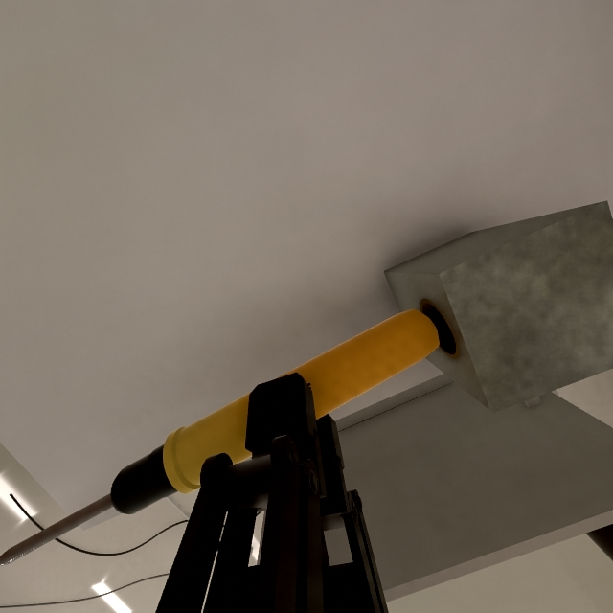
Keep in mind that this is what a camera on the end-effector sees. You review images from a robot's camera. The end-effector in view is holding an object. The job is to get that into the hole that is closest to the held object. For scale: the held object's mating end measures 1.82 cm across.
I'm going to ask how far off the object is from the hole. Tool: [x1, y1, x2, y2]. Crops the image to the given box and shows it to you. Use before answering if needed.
[310, 260, 520, 470]
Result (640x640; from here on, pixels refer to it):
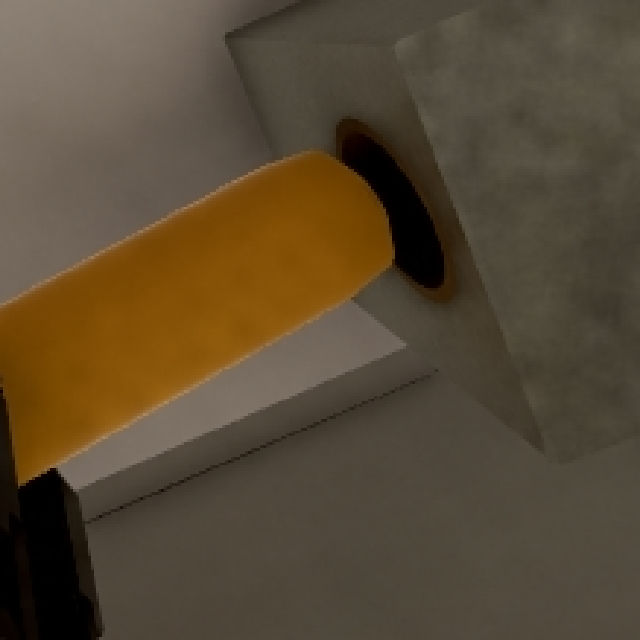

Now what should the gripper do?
Tilt the object's back end 6.0 deg up in the image and 6.4 deg away from the camera, pivoting on its leading end. Shift the object 2.2 mm down in the image and 2.2 mm toward the camera. Then push it straight in.

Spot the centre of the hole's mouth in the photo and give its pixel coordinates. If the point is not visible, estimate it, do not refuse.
[389, 209]

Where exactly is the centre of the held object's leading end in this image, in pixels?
[358, 201]

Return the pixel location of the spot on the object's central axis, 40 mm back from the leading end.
[64, 362]

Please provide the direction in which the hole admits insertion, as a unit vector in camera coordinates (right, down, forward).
[0.91, -0.40, -0.09]

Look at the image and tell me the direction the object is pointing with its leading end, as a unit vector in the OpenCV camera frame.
[0.88, -0.47, 0.04]

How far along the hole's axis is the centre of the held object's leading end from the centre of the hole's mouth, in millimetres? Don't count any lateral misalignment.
1.9 mm

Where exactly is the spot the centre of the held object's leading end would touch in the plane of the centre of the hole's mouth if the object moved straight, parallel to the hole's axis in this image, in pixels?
[374, 194]

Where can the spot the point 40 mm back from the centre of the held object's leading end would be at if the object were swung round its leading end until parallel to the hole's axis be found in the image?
[51, 328]

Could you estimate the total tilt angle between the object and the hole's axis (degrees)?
8.8 deg
